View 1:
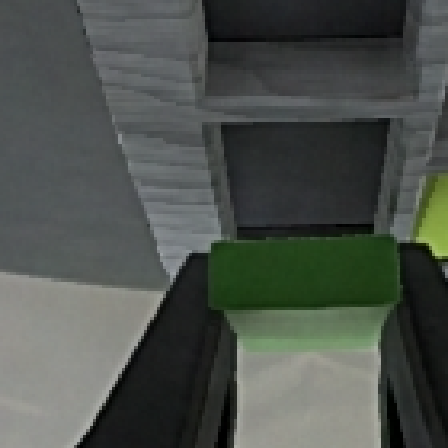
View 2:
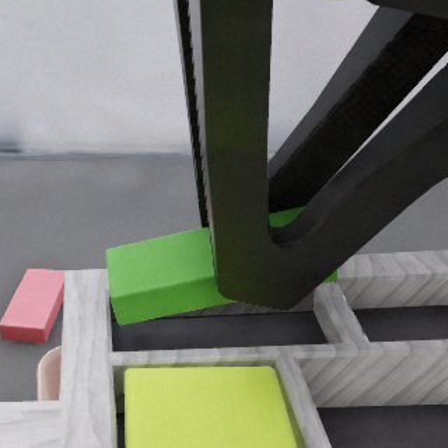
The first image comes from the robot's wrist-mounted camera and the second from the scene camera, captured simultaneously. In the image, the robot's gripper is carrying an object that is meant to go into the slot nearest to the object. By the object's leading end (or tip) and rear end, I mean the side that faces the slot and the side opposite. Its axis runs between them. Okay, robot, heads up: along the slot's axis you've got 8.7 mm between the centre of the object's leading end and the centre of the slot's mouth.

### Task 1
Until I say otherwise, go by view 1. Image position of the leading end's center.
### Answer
x=306, y=275

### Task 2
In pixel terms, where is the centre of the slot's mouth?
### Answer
x=306, y=213

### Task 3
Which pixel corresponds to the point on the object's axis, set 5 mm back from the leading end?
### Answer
x=307, y=314

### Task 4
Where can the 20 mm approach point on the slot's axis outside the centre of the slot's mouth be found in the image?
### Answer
x=311, y=360

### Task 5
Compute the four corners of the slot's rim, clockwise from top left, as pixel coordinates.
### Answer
x=206, y=124, x=410, y=120, x=378, y=273, x=232, y=276

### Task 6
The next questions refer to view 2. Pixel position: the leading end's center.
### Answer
x=217, y=278

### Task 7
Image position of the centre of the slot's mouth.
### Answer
x=216, y=314

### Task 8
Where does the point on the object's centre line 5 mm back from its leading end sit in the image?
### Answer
x=212, y=259

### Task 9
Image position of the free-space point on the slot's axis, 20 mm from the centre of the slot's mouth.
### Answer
x=216, y=232

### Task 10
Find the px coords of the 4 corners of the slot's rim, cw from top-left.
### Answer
x=107, y=290, x=316, y=280, x=346, y=342, x=109, y=350

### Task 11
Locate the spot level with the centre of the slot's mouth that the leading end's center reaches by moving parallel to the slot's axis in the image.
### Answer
x=217, y=313

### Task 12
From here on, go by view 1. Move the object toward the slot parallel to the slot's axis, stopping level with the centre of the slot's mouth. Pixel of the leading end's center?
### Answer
x=304, y=213

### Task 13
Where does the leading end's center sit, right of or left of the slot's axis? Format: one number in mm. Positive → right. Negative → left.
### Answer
-0.3

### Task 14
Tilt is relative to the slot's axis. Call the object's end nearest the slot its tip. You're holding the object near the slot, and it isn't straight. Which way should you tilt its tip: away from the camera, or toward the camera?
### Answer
away

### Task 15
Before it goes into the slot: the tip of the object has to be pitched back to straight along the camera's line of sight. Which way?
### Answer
Away from the lens

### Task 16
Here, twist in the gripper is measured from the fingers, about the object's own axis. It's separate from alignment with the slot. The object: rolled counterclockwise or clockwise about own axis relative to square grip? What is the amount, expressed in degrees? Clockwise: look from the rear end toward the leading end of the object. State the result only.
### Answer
Counterclockwise, 2 degrees

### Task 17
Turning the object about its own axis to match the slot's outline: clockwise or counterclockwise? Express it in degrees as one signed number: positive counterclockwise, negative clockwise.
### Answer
-2

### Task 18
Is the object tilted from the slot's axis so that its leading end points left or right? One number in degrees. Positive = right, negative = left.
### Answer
-1
